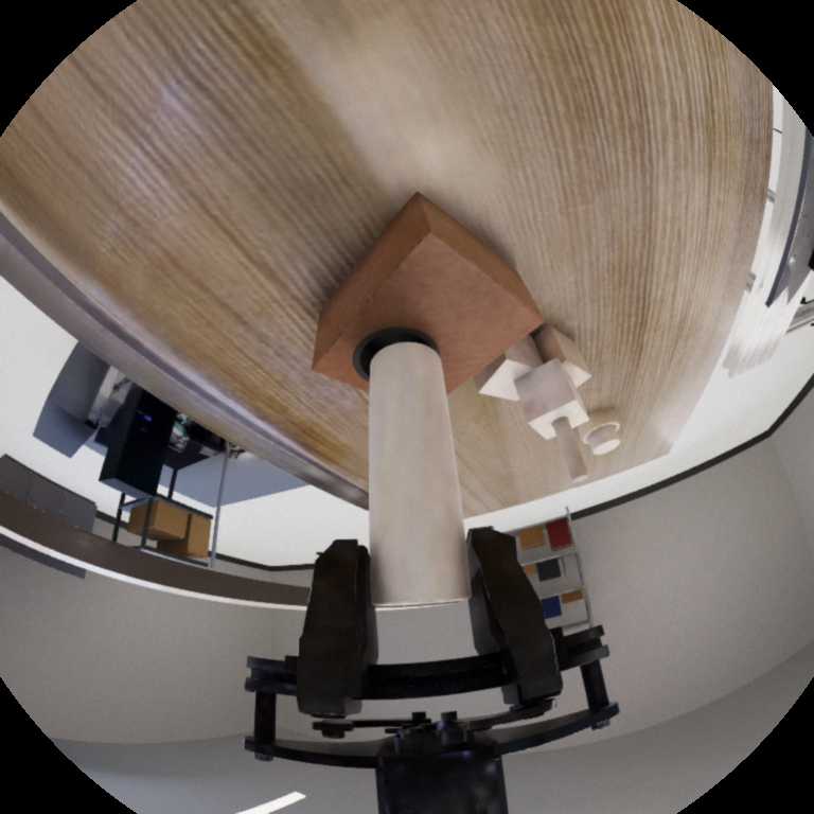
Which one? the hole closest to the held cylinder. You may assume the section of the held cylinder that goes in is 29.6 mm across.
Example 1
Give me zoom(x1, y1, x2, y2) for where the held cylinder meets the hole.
zoom(180, 280, 600, 700)
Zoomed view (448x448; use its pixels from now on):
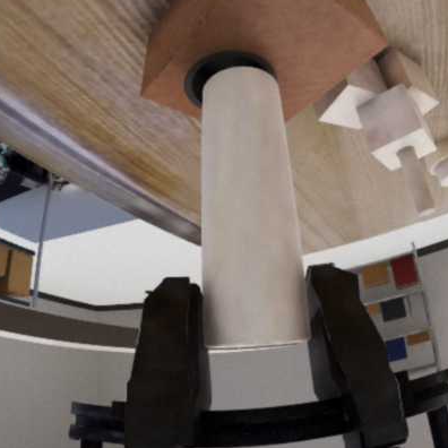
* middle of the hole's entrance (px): (230, 85)
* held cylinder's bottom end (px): (240, 93)
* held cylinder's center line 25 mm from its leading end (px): (244, 147)
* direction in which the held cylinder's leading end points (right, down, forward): [-0.06, -0.82, 0.57]
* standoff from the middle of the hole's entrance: 8 mm
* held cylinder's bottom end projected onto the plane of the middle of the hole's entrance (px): (239, 79)
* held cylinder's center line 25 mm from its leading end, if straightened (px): (246, 147)
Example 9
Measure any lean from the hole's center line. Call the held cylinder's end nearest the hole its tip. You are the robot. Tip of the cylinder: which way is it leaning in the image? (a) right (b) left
a
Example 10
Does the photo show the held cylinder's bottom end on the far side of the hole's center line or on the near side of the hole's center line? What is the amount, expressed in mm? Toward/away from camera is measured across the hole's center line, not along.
3 mm to the near side
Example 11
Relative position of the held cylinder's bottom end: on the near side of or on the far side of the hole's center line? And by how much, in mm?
3 mm to the near side
